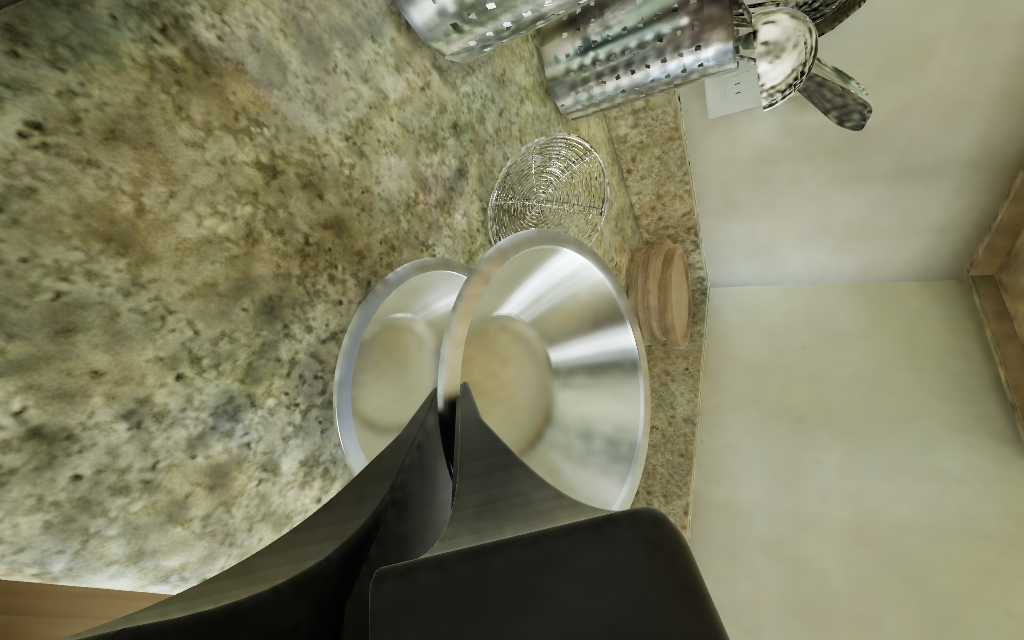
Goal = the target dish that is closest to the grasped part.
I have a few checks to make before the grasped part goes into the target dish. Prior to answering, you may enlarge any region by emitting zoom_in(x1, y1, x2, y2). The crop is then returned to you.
zoom_in(260, 210, 650, 600)
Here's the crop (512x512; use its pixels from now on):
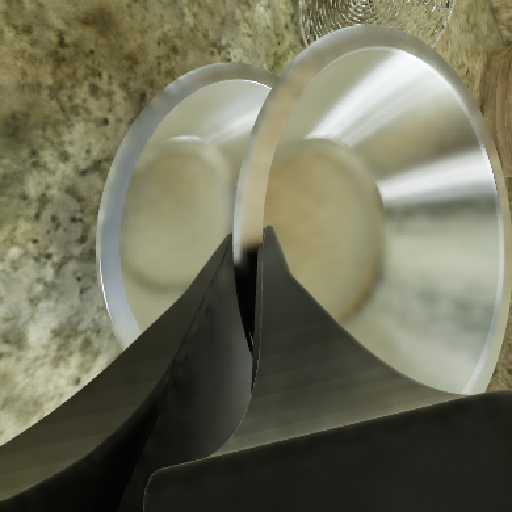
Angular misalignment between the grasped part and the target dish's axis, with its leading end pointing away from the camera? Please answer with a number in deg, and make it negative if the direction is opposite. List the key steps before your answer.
Leading end at x=316, y=232
30 mm back along its center line: x=373, y=232
If it were straight, that would be at x=382, y=240
The difference has a component of 8.2 px nearer to the camera
At about 1.3 px/mm, that's 8.2 / 1.3 = 6.3 mm
Its rear end leans asin(6.3 / 30) = 12° that way, so its leading end points further from the camera
So: +12
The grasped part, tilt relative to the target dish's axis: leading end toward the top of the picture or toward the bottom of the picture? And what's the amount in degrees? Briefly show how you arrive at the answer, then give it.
Leading end at x=316, y=232
30 mm back along its center line: x=373, y=232
If it were straight, that would be at x=382, y=240
The difference has a component of 7.1 px toward the top of the picture
At about 2.8 px/mm, that's 7.1 / 2.8 = 2.5 mm
Its rear end leans asin(2.5 / 30) = 5° that way, so its leading end points toward the bottom of the picture
So: Down, 5 degrees
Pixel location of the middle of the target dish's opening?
x=249, y=222
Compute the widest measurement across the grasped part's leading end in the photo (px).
191 px
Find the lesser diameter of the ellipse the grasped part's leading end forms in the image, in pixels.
137 px
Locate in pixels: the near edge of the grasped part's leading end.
x=238, y=226
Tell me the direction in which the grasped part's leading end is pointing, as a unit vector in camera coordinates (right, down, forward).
[-0.70, 0.13, 0.70]
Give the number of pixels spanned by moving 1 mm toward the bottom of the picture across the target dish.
2.3
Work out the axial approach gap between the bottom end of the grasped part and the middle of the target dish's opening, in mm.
36.8 mm
